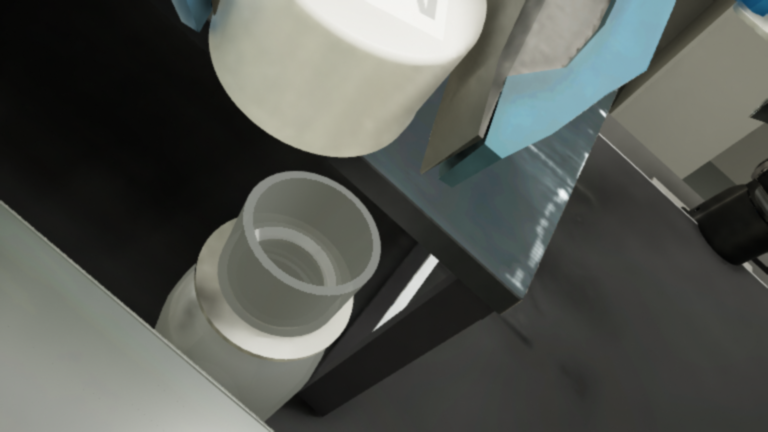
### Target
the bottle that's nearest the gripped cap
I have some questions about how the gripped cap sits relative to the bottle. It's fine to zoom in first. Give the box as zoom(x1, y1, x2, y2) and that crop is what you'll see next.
zoom(60, 0, 480, 420)
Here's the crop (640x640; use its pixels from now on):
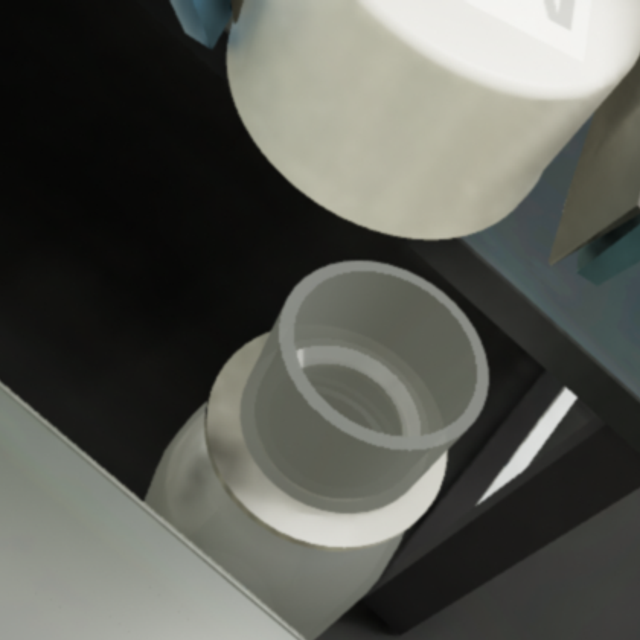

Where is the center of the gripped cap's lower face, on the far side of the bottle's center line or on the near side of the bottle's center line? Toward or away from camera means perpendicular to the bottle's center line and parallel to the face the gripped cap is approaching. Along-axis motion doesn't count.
Far side

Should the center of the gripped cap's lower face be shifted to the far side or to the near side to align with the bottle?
Near side
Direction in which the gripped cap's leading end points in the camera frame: [-0.44, 0.37, 0.82]

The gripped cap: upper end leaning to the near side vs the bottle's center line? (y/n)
Yes

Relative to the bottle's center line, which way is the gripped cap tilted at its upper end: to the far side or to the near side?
Near side
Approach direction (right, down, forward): [-0.47, 0.55, 0.69]
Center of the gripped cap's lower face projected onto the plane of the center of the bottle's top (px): (310, 267)
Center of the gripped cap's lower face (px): (397, 94)
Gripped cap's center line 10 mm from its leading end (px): (426, 40)

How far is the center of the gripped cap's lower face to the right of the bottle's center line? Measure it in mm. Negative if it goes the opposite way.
-17.2

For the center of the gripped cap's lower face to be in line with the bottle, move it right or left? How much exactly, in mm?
17.2 mm right

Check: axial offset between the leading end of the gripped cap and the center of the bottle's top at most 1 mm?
No
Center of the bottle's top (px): (390, 349)
